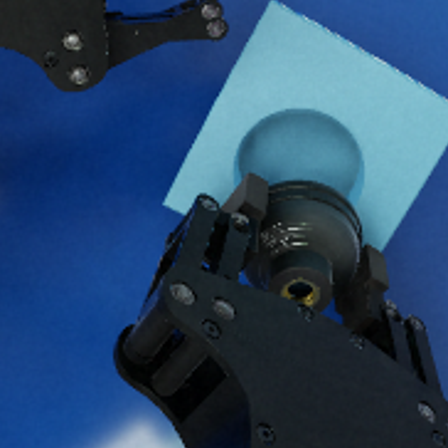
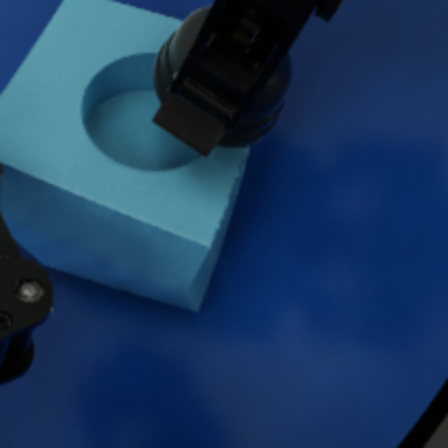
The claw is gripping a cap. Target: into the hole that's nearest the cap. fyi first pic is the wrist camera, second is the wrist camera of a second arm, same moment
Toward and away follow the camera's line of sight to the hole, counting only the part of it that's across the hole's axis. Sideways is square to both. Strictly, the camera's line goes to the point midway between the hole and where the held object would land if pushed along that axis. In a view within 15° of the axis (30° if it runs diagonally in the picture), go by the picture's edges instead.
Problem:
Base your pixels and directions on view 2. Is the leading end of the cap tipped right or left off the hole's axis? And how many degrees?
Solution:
left, 14 degrees
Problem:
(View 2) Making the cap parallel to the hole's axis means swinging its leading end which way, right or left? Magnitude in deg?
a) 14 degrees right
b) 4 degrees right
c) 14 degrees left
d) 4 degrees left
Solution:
a
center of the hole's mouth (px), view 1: (298, 174)
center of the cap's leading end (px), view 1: (298, 233)
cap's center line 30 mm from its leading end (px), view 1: (300, 291)
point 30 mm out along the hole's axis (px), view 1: (298, 200)
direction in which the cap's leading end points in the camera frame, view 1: [-0.06, -0.52, 0.85]
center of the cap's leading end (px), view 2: (215, 90)
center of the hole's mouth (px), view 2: (152, 108)
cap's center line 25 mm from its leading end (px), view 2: (251, 28)
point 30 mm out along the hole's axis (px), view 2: (164, 36)
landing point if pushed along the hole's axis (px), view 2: (212, 101)
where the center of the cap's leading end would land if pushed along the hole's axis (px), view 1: (298, 228)
